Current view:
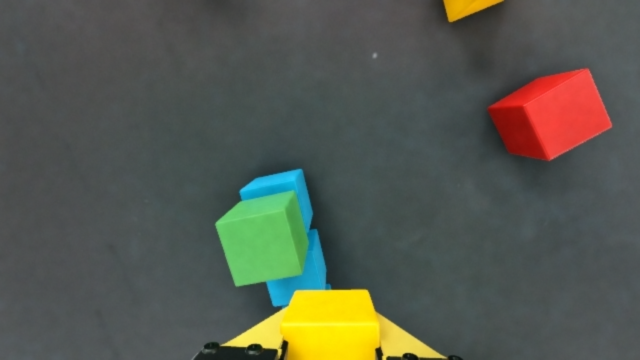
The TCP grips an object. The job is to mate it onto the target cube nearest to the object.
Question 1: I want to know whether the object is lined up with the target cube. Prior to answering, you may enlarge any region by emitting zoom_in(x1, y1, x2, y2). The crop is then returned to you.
zoom_in(200, 130, 430, 360)
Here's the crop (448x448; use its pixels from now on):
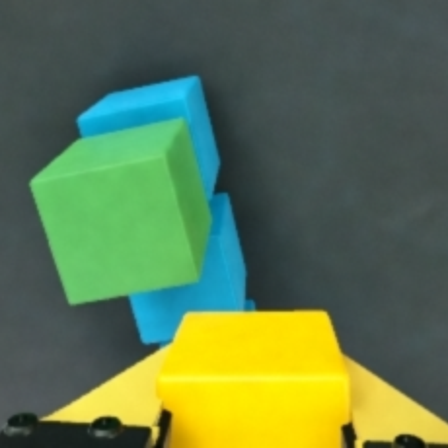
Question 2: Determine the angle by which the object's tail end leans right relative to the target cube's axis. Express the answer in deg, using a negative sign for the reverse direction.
-3
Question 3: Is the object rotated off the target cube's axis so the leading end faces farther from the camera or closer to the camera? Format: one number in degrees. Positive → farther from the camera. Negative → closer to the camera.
+16
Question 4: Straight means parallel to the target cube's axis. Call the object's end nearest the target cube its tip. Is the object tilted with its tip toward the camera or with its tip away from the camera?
It's tilted 16° with its tip away from the camera.
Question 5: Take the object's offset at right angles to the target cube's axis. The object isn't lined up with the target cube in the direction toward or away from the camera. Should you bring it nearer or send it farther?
Farther
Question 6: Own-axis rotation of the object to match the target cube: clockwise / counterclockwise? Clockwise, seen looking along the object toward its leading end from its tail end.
Counterclockwise
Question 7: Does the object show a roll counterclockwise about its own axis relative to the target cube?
No
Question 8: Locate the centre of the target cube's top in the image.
[180, 292]
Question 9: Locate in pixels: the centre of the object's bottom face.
[257, 384]
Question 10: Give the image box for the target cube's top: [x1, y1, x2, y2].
[114, 233, 244, 346]
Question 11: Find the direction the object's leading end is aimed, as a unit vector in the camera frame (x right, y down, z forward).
[0.06, 0.07, 1.00]
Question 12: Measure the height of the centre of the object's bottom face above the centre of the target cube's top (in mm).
37 mm
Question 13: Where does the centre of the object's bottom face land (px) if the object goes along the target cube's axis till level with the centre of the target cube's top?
[258, 284]
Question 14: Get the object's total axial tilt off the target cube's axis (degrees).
17°
